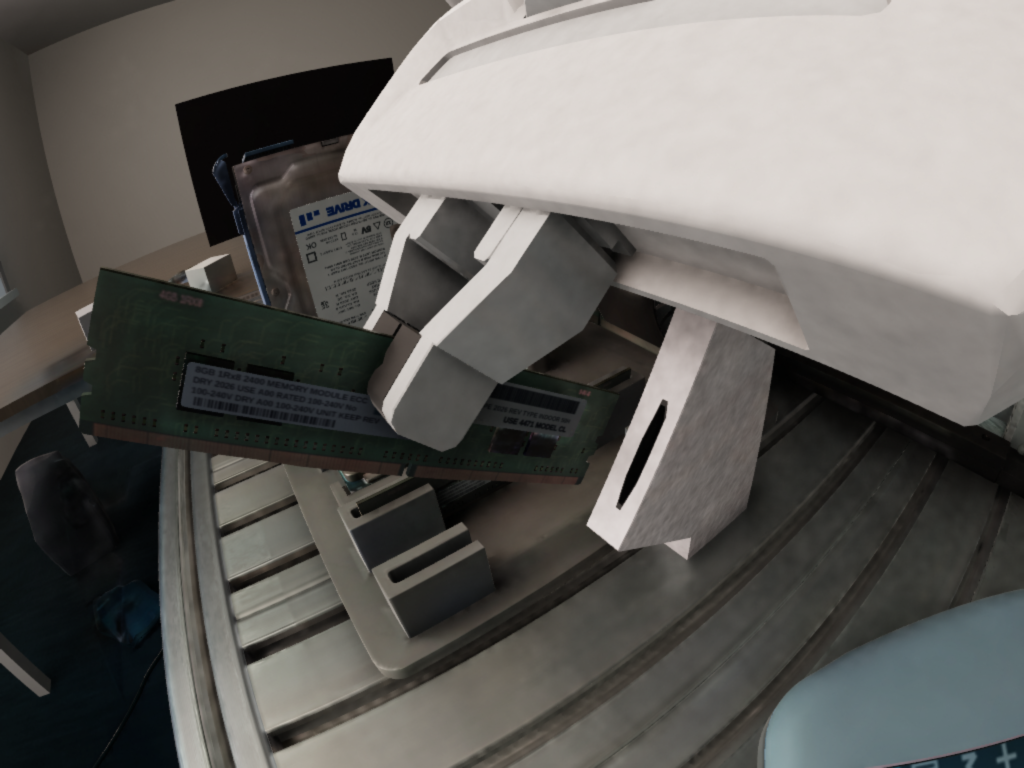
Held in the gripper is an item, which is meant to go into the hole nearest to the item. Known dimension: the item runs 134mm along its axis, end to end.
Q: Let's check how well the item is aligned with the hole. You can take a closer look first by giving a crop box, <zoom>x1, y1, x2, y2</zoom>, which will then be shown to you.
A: <zoom>200, 150, 810, 760</zoom>
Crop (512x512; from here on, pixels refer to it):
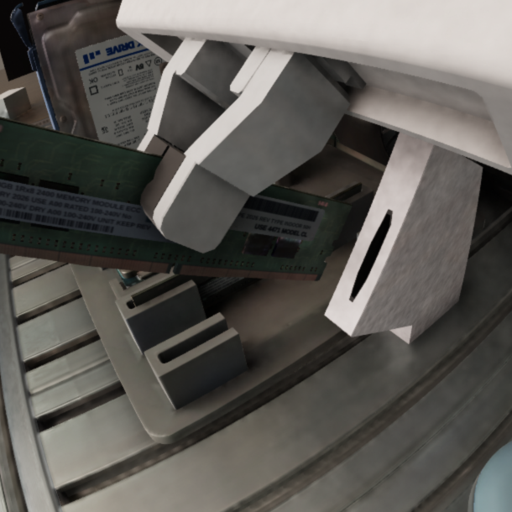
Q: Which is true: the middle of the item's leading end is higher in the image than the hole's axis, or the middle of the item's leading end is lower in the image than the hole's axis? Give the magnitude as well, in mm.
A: Higher, 4.1 mm
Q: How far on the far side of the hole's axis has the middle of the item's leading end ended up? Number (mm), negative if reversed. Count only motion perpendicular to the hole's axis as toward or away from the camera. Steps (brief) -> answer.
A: Leading end at x=334, y=243, hole at x=370, y=257
Gap along the axis ≈ 1.0 mm
Pushed straight in, it lands at x=336, y=243
Its miss has a component of 35.4 px away from the camera
Scale that way ≈ 2.25 px/mm
Offset = 35.4 / 2.25 = 15.7 mm
Answer: 15.7
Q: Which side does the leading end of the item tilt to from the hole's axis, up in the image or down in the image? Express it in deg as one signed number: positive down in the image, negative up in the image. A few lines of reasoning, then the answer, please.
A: Leading end at x=334, y=243
50 mm back along its center line: x=221, y=226
If it were straight, that would be at x=220, y=232
The difference has a component of 5.8 px up in the image
At about 3.53 px/mm, that's 5.8 / 3.53 = 1.6 mm
Its rear end leans asin(1.6 / 50) = 2° that way, so its leading end points down in the image
Answer: 2
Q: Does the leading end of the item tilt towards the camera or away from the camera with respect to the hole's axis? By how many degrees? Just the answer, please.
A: Away, 1°
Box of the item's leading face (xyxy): [316, 203, 352, 281]
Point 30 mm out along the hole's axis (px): x=310, y=254
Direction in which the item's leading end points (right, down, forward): [0.75, 0.17, 0.64]
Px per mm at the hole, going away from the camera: 2.4
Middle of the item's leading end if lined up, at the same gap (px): x=369, y=257
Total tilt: 2°
